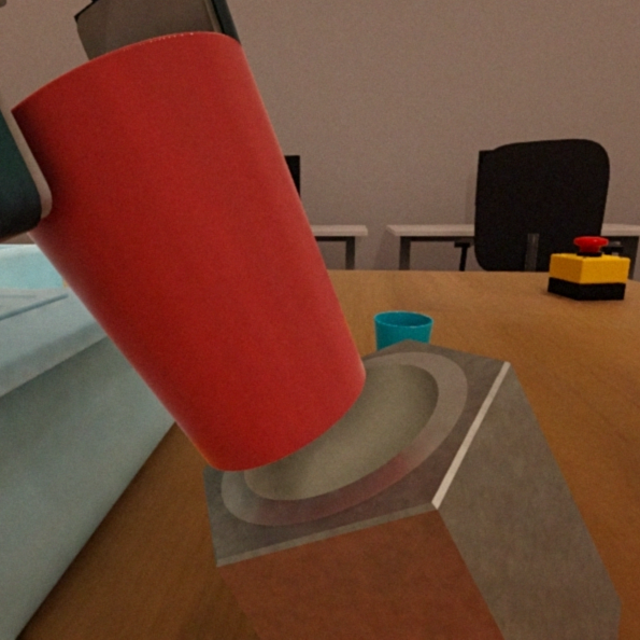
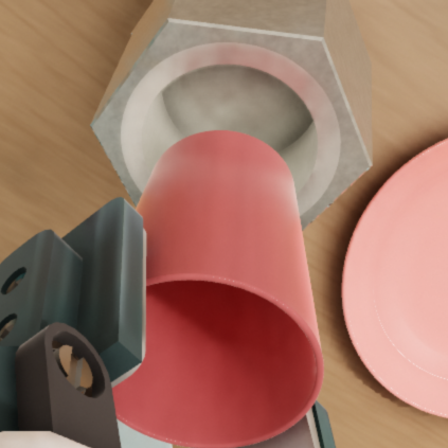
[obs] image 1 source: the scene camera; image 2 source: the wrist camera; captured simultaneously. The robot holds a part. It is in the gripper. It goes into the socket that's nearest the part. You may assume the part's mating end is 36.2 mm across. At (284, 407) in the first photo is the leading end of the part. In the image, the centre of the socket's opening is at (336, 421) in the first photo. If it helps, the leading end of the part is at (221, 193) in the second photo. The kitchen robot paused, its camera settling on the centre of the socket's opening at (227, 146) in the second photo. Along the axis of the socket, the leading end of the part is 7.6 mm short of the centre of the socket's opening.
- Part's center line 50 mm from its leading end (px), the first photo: (133, 139)
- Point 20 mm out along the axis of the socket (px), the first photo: (284, 325)
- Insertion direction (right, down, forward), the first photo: [0.47, 0.87, 0.14]
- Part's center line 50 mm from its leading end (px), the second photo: (199, 356)
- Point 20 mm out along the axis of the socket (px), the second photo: (216, 197)
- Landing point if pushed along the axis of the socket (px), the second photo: (225, 174)
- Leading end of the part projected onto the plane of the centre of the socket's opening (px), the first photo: (304, 443)
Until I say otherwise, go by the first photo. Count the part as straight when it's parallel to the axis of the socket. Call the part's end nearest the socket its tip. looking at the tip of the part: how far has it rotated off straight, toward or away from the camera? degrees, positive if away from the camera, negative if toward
+3°
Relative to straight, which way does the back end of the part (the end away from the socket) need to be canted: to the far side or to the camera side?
Far side
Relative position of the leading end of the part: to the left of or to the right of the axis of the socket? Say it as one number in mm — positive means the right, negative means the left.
-6.9
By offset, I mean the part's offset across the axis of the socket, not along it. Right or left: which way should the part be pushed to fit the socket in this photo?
It should be pushed to the right.
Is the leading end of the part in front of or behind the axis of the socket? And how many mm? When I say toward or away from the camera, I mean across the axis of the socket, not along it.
In front, 1.2 mm
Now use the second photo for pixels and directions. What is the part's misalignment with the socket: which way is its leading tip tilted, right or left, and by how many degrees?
Left, 3 degrees
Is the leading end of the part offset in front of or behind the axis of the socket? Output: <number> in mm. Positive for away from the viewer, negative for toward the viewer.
+7.0
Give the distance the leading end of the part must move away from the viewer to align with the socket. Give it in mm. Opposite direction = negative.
-7.0
